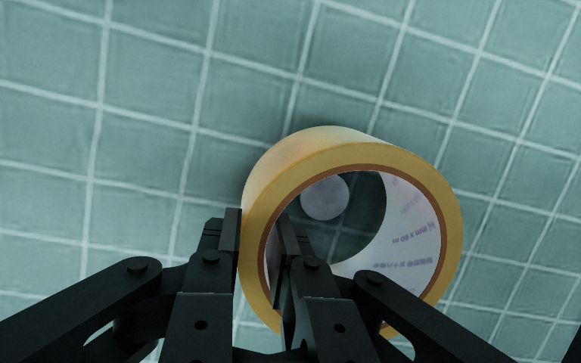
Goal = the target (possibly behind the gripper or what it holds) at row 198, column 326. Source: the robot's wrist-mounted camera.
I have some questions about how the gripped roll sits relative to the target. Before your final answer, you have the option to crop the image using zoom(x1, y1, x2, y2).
zoom(170, 30, 440, 300)
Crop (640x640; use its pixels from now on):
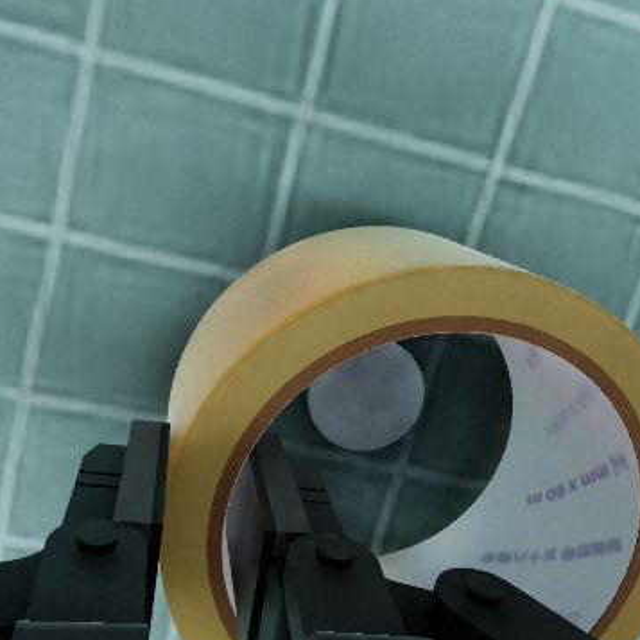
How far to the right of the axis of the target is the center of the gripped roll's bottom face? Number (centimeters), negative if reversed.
-0.07
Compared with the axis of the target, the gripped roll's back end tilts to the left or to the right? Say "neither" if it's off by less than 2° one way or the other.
neither
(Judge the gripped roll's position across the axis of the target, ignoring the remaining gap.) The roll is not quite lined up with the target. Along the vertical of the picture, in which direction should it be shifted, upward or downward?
Upward
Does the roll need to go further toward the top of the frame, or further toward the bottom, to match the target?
Further toward the top
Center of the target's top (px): (369, 398)
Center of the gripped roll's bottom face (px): (366, 423)
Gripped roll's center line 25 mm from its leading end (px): (393, 467)
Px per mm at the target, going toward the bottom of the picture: 3.9
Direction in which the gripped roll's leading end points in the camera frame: [-0.12, -0.29, 0.95]
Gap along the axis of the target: 0.04 cm
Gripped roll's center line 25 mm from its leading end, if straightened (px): (394, 466)
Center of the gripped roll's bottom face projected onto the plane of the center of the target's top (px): (365, 422)
